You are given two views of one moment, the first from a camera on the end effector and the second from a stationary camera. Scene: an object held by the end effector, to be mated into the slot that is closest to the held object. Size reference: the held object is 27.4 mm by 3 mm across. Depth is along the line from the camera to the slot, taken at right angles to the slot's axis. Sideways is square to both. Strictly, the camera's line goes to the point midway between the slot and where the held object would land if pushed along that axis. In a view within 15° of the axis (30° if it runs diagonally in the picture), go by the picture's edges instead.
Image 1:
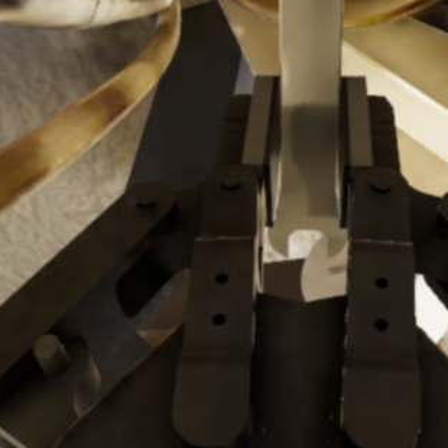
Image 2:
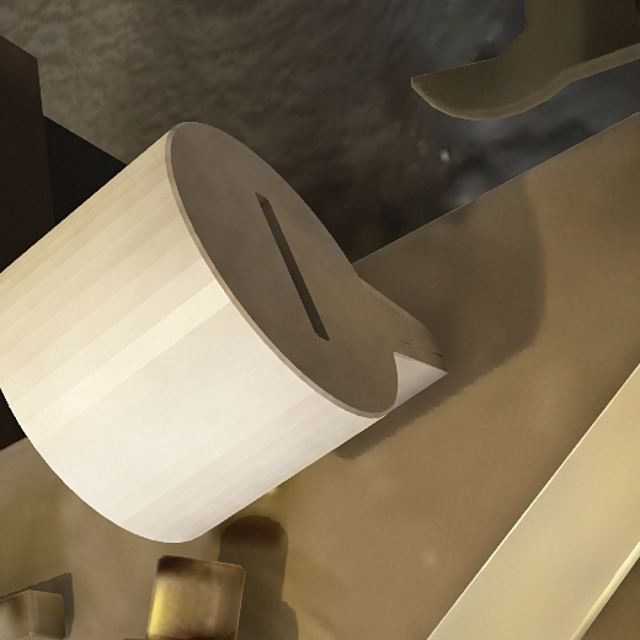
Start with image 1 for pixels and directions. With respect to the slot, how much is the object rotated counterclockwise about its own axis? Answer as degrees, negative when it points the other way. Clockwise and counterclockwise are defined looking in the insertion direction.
2
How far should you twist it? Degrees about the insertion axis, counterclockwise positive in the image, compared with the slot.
-2
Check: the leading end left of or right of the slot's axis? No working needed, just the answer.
Left
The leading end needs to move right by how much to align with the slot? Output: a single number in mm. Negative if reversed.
13.2
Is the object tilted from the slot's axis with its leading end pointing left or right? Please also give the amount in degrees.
Left, 25°
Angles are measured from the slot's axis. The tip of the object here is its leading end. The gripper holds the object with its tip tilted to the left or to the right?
The tip is tilted to the left.
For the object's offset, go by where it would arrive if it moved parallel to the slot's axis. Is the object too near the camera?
Yes
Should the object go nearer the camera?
No
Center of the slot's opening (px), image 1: (359, 264)
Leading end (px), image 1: (307, 256)
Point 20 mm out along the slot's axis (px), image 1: (338, 236)
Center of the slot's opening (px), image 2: (291, 263)
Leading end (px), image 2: (415, 35)
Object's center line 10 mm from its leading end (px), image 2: (489, 16)
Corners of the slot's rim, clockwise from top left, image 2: (253, 190), (268, 199), (331, 342), (316, 335)
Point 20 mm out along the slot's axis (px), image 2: (396, 185)
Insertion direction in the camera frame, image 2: [-0.75, 0.54, 0.39]
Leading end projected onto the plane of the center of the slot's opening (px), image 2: (208, 200)
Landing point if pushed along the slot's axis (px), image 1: (349, 305)
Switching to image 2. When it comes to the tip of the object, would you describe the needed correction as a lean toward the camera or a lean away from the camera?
Toward
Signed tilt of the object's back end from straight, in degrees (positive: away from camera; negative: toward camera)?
-14°
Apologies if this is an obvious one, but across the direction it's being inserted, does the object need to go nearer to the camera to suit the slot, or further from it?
further
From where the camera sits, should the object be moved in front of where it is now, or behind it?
behind
